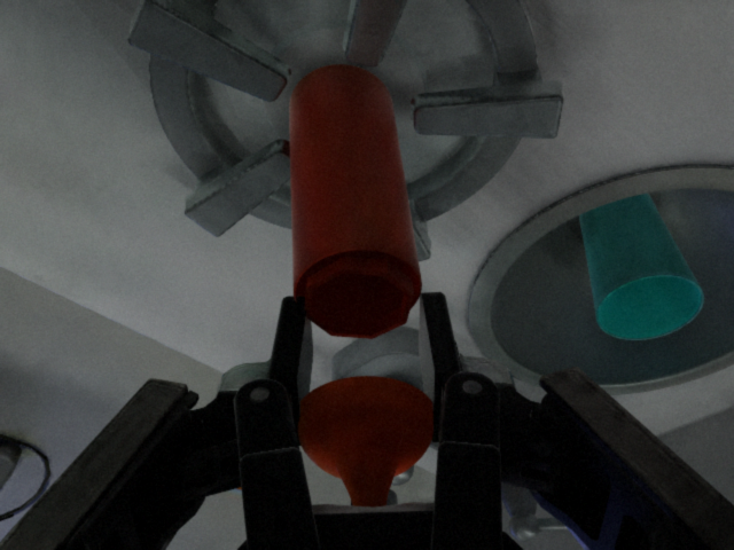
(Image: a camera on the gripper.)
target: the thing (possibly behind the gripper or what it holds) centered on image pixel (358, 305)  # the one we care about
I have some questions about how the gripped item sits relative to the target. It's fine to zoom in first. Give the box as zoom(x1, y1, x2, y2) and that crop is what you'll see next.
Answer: zoom(190, 150, 570, 530)
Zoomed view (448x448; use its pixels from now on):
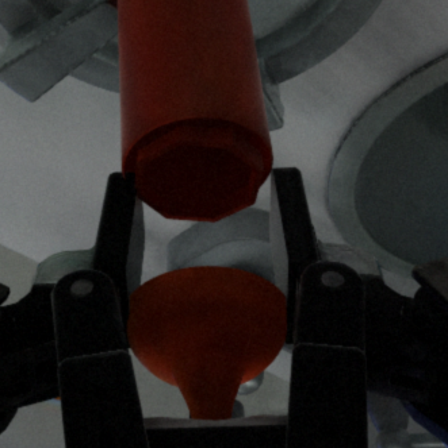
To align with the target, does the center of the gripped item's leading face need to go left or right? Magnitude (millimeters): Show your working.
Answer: Leading end at [206, 315], target at [198, 183]
Gap along the axis ≈ 26.9 mm
Pushed straight on, it lands at [205, 213]
Its miss has a component of 7.6 px right
Scale that way ≈ 4.41 px/mm
Offset = 7.6 / 4.41 = 1.7 mm
Answer: Left, 1.7 mm
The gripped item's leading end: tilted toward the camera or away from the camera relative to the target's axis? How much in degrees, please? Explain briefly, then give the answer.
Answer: Leading end at [206, 315]
20 mm back along its center line: [206, 401]
If it were straight, that would be at [207, 405]
The difference has a component of 3.5 px toward the camera
At about 2.26 px/mm, that's 3.5 / 2.26 = 1.5 mm
Its back end leans asin(1.5 / 20) = 4° that way, so its leading end points away from the camera
Answer: Away, 4°
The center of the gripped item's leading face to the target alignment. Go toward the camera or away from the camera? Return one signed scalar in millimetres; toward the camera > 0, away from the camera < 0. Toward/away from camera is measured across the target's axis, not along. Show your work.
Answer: Leading end at [206, 315], target at [198, 183]
Gap along the axis ≈ 26.9 mm
Pushed straight on, it lands at [205, 213]
Its miss has a component of 30.4 px away from the camera
Scale that way ≈ 2.73 px/mm
Offset = 30.4 / 2.73 = 11.1 mm
Answer: 11.1
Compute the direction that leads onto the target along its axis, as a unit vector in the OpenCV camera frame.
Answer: [-0.01, -0.75, 0.67]
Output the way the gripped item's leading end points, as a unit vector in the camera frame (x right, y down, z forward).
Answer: [0.00, -0.69, 0.72]
